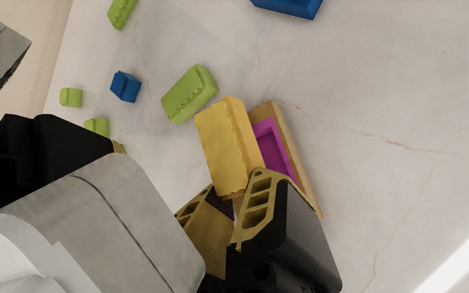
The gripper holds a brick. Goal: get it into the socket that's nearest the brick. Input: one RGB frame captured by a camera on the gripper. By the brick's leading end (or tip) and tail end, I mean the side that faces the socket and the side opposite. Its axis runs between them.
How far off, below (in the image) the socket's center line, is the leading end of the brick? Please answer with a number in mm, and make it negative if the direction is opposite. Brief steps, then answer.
Leading end at (238, 149), socket at (266, 171)
Gap along the axis ≈ 32.0 mm
Pushed straight in, it lands at (257, 150)
Its miss has a component of 21.7 px toward the top of the picture
Scale that way ≈ 1.19 px/mm
Offset = 21.7 / 1.19 = 18.2 mm
So: -18.2

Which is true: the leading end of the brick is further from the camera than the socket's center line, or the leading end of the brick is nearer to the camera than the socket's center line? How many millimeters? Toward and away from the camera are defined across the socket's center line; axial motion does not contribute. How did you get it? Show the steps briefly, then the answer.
Leading end at (238, 149), socket at (266, 171)
Gap along the axis ≈ 32.0 mm
Pushed straight in, it lands at (257, 150)
Its miss has a component of 7.5 px further from the camera
Scale that way ≈ 1.08 px/mm
Offset = 7.5 / 1.08 = 6.9 mm
So: 6.9 mm further

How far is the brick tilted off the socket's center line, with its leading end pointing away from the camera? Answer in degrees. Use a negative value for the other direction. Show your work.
If it were straight, the brick would be seen about 31° from end-on
It's seen about 30° from end-on
Its tail end leans 31 - 30 = 1° nearer to the camera, so its leading end points further from the camera
So: 1
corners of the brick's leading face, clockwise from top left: (209, 119), (242, 100), (272, 184), (234, 197)
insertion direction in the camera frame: [0.54, 0.03, 0.84]
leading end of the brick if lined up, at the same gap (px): (247, 174)
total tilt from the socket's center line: 1 degree
